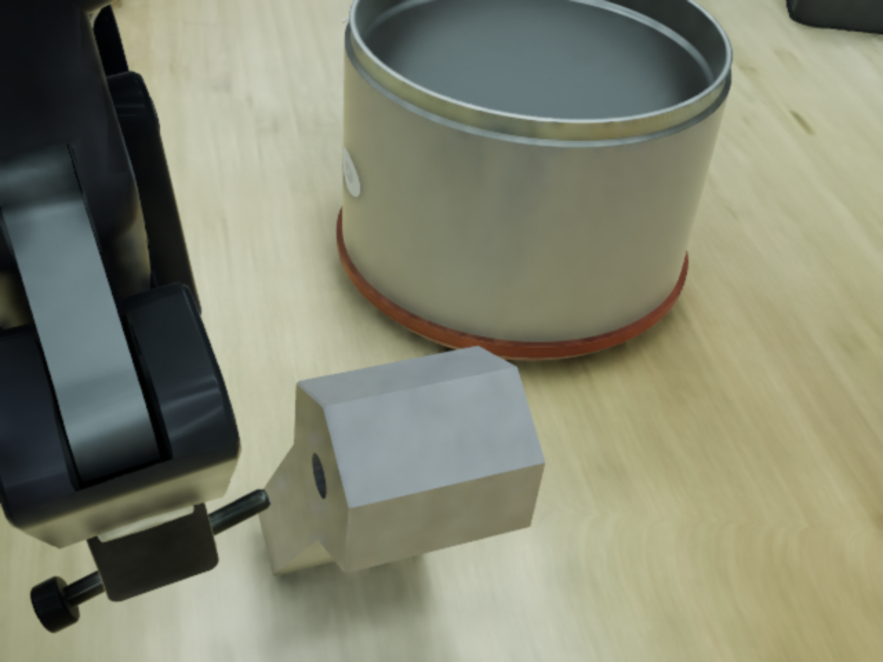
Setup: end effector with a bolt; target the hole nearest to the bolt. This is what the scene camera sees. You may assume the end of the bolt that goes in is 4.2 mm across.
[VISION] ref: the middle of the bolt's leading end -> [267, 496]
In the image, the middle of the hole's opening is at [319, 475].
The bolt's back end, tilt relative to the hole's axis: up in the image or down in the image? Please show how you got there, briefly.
Leading end at [267, 496]
30 mm back along its center line: [124, 569]
If it were straight, that would be at [108, 532]
The difference has a component of 40.4 px down in the image
At about 5.41 px/mm, that's 40.4 / 5.41 = 7.5 mm
Its back end leans asin(7.5 / 30) = 14° that way, so its leading end points up in the image
=> down
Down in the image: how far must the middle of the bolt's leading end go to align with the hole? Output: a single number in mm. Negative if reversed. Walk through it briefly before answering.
Leading end at [267, 496], hole at [319, 475]
Gap along the axis ≈ 11.4 mm
Pushed straight in, it lands at [324, 483]
Its miss has a component of 8.6 px down in the image
Scale that way ≈ 5.14 px/mm
Offset = 8.6 / 5.14 = 1.7 mm
=> -1.7
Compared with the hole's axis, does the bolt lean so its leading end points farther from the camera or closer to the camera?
closer
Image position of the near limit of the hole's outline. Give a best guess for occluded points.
[324, 474]
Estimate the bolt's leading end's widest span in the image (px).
22 px
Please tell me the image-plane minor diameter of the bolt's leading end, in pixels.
2 px
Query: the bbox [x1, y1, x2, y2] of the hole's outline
[312, 453, 326, 498]
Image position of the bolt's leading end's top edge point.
[262, 486]
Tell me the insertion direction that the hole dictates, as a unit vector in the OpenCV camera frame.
[0.93, -0.18, 0.33]
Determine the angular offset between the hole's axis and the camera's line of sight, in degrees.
77 degrees
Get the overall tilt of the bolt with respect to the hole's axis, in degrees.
22 degrees
